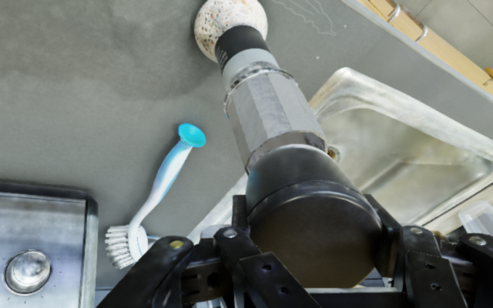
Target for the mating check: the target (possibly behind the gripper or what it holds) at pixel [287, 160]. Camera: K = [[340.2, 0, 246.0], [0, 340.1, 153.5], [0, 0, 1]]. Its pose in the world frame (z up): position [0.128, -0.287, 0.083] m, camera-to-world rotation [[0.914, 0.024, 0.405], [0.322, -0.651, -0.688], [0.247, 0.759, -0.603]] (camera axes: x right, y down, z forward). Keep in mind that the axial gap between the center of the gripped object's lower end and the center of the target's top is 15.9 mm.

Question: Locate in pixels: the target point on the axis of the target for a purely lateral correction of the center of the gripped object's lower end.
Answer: [296, 182]

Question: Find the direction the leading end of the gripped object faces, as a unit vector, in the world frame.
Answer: [0.33, -0.33, -0.89]

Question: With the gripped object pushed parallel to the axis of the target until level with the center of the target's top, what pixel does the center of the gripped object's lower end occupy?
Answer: [283, 162]

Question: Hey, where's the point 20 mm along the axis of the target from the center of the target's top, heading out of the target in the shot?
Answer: [299, 189]

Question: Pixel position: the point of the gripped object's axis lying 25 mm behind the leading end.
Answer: [300, 213]

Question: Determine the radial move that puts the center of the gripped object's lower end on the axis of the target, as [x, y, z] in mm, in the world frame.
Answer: [1.1, 2.1, 0.0]

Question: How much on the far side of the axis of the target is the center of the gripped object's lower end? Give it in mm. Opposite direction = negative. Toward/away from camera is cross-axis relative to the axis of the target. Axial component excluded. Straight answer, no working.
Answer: 1.0

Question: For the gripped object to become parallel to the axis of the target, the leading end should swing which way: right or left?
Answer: left

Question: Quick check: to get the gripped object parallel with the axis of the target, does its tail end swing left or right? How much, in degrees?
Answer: 3.7 degrees right

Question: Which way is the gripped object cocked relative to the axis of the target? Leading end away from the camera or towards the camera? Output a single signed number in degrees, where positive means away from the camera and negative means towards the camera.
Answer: 27.4

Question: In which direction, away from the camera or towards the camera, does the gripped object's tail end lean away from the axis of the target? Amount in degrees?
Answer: 27.4 degrees towards

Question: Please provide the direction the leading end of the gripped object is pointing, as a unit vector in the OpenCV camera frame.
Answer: [-0.02, -0.45, 0.89]
